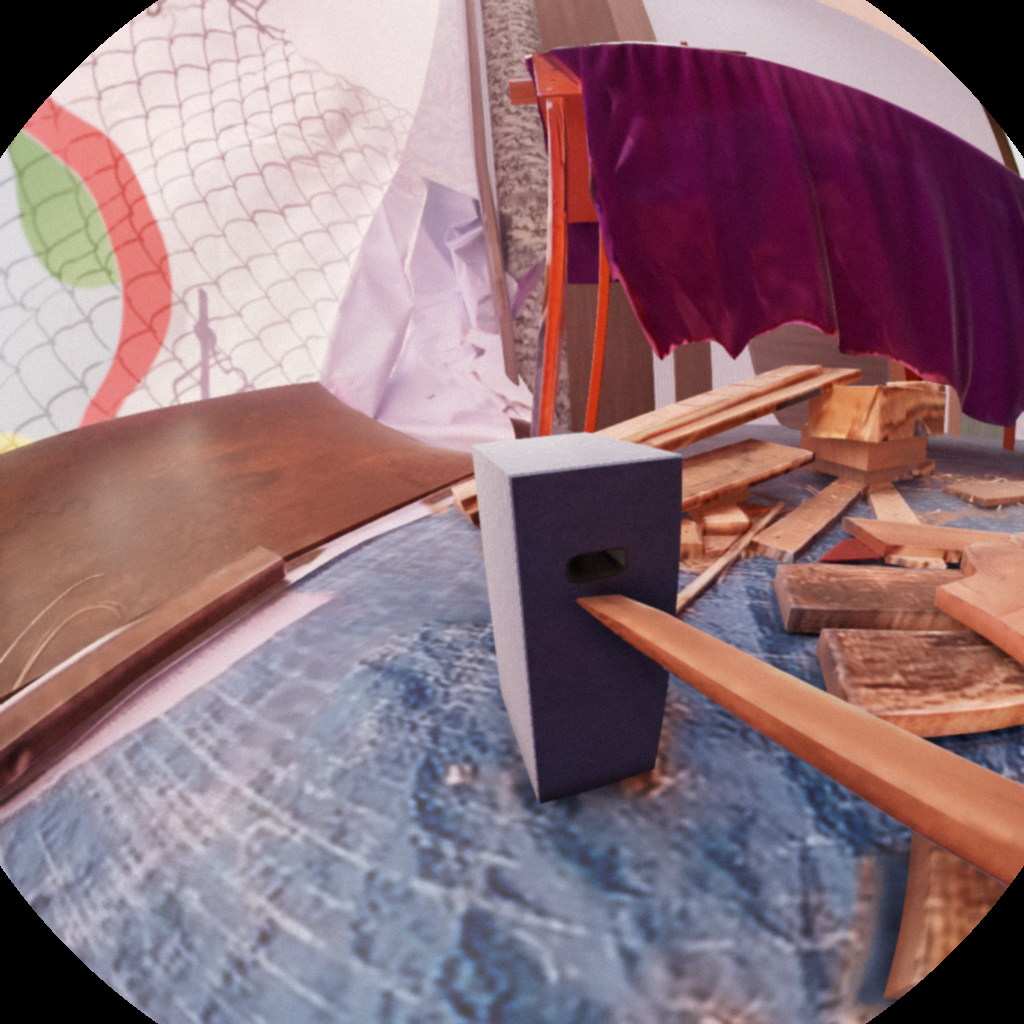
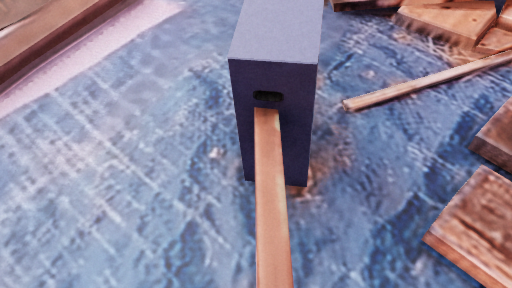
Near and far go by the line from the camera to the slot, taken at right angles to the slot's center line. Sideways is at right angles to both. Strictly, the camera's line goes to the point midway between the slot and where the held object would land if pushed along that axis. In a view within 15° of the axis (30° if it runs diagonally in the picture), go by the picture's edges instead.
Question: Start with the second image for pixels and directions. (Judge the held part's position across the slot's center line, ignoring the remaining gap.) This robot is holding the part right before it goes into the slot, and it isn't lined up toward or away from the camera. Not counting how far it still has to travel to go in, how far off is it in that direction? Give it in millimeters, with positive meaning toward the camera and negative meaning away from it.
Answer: -6.0 mm
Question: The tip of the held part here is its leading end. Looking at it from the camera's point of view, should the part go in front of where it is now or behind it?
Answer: front
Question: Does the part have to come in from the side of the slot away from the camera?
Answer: Yes
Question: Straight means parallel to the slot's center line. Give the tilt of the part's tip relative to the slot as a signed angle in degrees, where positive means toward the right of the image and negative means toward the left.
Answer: -9.0°
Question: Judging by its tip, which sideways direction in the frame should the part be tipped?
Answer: Right
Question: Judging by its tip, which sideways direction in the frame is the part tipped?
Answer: Left
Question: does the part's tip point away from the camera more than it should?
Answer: yes
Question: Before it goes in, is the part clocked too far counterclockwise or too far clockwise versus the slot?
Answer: clockwise
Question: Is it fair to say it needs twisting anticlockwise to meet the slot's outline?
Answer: Yes
